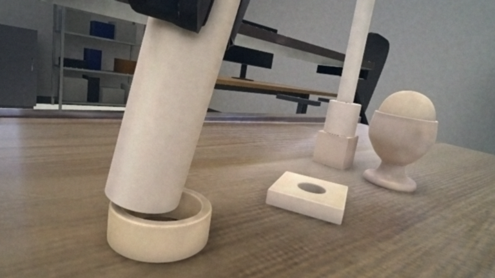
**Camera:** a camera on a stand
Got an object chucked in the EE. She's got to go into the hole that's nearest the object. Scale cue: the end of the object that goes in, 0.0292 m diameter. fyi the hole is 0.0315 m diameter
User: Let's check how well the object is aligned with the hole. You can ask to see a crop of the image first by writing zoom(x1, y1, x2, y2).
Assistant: zoom(20, 0, 290, 270)
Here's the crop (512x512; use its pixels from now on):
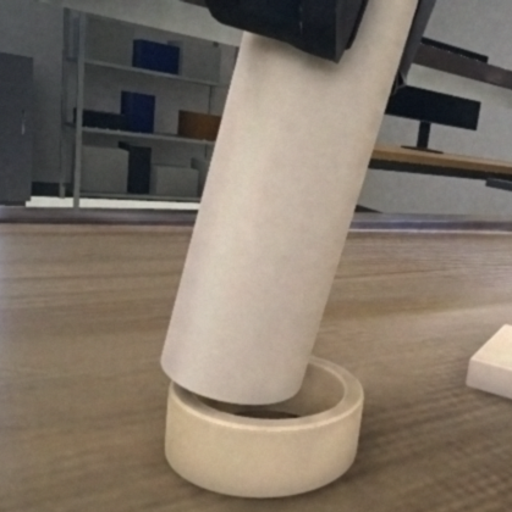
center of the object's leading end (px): (233, 370)
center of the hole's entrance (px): (271, 382)
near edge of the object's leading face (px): (227, 403)
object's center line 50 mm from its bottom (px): (296, 144)
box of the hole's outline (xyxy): [190, 353, 345, 417]
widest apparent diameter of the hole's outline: 155 px
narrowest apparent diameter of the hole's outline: 63 px
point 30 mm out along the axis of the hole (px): (284, 249)
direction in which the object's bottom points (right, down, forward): [-0.31, 0.93, 0.18]
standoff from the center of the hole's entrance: 2.5 mm
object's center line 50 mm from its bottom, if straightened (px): (254, 135)
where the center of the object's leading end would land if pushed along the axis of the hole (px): (232, 381)
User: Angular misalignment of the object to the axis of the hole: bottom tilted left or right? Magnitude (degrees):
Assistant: left, 9°
